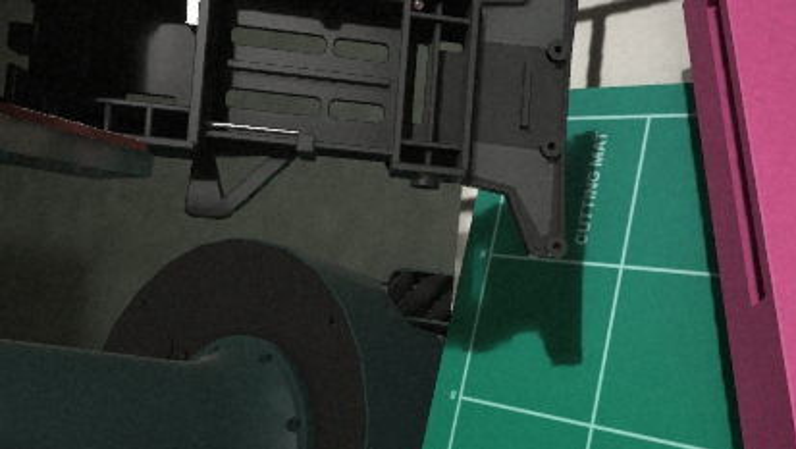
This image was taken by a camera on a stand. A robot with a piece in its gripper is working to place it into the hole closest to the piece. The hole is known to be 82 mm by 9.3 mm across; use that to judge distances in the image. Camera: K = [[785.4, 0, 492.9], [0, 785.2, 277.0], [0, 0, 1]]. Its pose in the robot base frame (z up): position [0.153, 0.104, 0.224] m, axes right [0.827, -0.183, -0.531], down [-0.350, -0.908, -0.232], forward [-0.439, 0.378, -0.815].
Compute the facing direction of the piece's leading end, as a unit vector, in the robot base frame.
[0.71, -0.19, -0.68]
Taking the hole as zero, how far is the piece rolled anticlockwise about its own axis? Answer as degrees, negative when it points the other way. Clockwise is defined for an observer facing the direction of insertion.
-15.5
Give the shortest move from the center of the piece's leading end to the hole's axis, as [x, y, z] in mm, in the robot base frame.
[0.5, -14.0, 4.3]
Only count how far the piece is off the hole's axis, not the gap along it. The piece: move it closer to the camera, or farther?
Closer
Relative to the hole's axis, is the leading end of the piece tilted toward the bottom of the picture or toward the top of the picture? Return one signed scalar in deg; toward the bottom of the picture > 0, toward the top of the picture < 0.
8.2
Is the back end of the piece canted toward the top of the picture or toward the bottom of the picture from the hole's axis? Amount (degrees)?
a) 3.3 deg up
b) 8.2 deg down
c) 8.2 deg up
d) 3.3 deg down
c
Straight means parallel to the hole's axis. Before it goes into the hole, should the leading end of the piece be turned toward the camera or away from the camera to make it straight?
toward
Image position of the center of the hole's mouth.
(733, 137)
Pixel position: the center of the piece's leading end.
(574, 103)
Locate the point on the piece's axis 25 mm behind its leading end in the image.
(475, 91)
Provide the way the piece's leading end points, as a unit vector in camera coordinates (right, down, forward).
[0.98, 0.08, 0.17]
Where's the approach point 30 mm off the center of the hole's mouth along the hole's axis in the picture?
(608, 142)
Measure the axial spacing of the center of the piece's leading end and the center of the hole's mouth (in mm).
36.6
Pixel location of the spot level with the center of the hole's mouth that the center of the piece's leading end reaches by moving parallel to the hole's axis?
(719, 98)
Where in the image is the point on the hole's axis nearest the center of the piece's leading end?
(581, 143)
